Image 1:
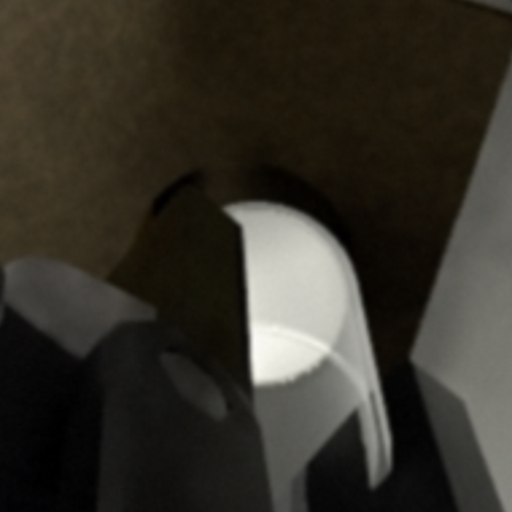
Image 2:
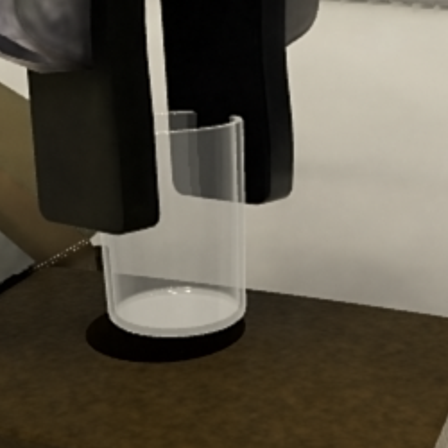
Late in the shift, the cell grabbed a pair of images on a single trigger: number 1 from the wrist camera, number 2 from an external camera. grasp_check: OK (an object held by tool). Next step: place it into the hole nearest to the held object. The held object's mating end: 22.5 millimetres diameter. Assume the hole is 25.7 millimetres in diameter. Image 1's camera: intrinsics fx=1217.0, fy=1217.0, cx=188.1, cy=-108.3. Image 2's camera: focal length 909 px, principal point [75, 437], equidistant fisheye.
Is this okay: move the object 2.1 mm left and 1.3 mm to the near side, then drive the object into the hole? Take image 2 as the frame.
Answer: Not yet. Swing the object's back end 3° to the near side, pivoting on its leading end. Then make that move, and guide it straight in.
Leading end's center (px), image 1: [257, 295]
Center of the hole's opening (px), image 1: [243, 273]
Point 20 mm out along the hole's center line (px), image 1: [228, 357]
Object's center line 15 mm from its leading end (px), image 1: [257, 361]
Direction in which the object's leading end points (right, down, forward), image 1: [0.06, -0.10, 0.99]
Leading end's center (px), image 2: [177, 314]
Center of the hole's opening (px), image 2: [165, 327]
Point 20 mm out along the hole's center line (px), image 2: [155, 207]
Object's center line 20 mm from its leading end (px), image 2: [170, 192]
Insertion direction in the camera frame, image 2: [0.11, 0.86, 0.50]
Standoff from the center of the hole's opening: 1.7 mm
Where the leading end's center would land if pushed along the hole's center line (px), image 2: [178, 323]
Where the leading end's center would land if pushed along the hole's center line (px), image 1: [258, 289]
